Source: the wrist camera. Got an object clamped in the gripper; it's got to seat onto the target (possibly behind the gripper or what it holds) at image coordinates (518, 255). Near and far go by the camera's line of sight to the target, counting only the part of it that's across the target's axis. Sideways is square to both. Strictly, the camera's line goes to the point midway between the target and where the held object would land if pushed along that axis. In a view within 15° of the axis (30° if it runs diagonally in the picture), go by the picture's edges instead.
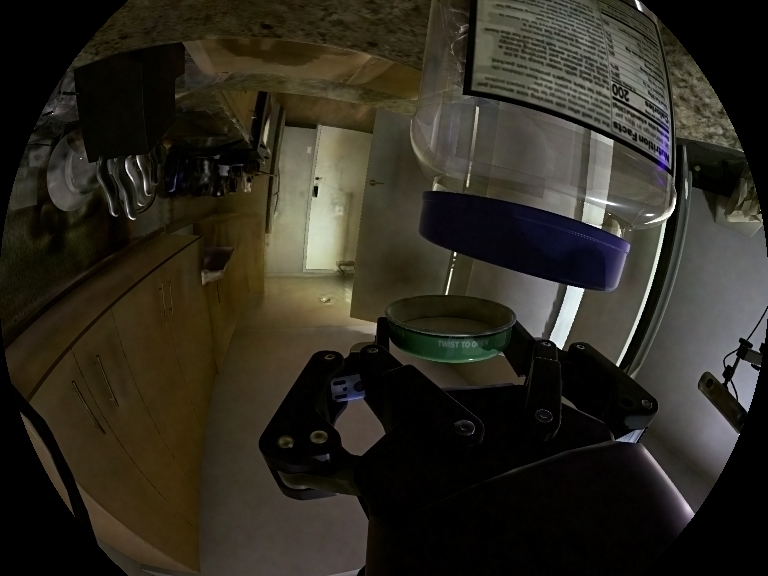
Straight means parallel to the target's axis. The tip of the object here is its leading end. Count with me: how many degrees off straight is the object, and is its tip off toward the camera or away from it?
3.5 degrees, away from the camera.

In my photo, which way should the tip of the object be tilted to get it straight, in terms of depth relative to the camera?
Toward the camera

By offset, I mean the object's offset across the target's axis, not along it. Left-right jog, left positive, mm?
-29.7 mm

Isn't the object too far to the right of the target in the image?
No

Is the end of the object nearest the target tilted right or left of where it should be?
left
